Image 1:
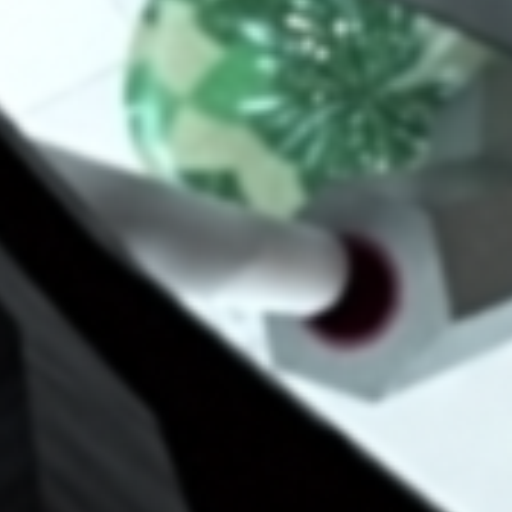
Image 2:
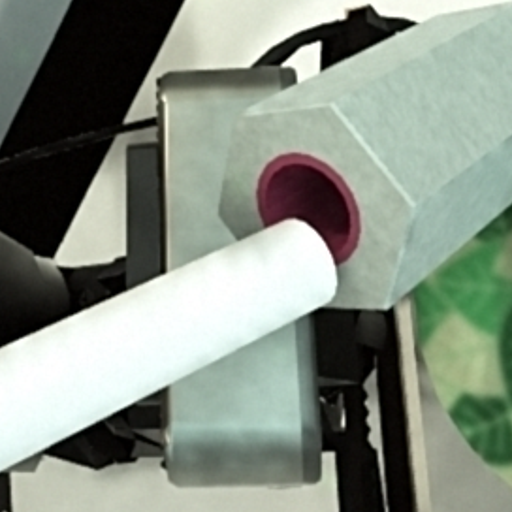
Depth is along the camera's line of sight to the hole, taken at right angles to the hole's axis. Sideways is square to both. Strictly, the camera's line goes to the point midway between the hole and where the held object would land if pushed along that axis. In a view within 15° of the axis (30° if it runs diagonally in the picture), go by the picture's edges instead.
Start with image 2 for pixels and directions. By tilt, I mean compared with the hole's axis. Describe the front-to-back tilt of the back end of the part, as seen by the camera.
Leaning away from the camera

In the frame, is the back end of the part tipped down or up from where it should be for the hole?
up

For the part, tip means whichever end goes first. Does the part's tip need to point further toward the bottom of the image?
No

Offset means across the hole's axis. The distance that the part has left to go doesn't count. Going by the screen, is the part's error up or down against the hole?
The error is down on the screen.

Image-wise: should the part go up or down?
Up

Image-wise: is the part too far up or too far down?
Too far down
